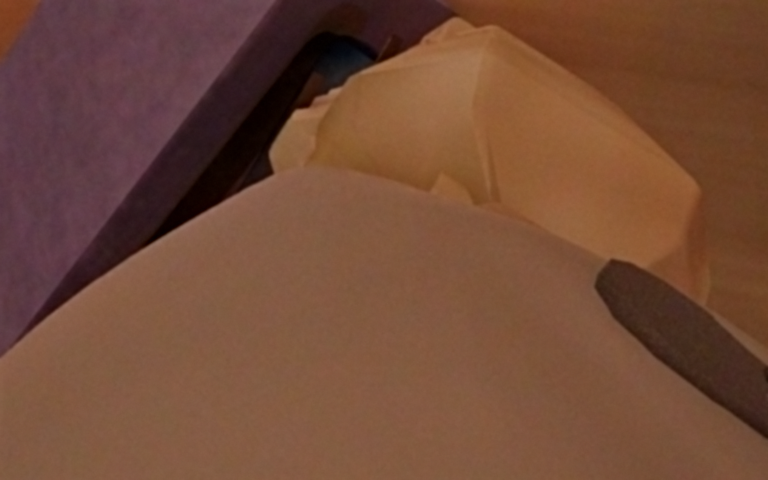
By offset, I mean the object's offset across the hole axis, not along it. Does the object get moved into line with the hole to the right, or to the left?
left
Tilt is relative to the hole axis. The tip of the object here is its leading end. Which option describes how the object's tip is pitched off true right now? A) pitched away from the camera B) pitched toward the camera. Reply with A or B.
A
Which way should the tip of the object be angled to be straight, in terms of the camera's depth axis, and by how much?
Toward the camera, 5°
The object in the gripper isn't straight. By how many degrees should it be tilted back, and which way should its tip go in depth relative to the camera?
5°, tip toward the camera
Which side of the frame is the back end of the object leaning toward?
Right
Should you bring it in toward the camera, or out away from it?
Out away from it
